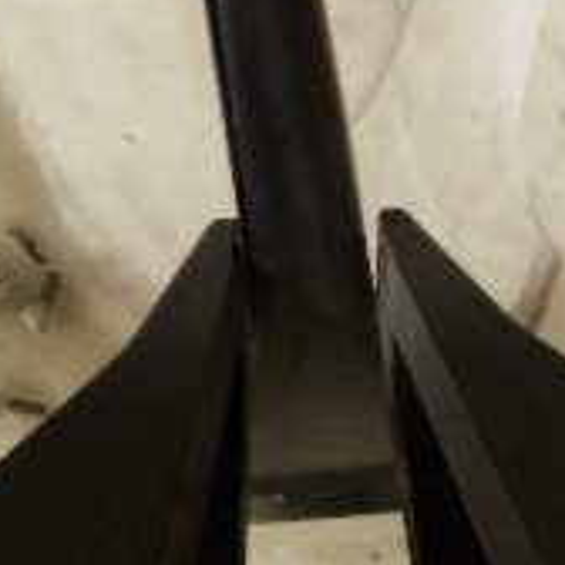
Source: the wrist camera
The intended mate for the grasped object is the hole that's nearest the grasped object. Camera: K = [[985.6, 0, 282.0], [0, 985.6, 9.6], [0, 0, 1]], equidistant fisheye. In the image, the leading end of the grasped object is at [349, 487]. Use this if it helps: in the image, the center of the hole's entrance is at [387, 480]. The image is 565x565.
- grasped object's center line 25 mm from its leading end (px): [342, 449]
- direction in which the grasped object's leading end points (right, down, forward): [0.11, 0.68, 0.72]
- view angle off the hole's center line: 16°
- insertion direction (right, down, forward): [0.18, 0.67, 0.72]
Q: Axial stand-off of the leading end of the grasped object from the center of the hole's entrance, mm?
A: Unclear at this size: probably 0 to 14 mm. A closer look would settle it.
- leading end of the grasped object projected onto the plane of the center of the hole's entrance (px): [350, 489]
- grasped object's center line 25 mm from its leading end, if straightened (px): [332, 452]
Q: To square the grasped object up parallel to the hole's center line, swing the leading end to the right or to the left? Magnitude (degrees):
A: 4° right
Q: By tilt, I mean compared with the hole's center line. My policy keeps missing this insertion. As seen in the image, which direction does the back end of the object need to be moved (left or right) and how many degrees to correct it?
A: Left, 4 degrees
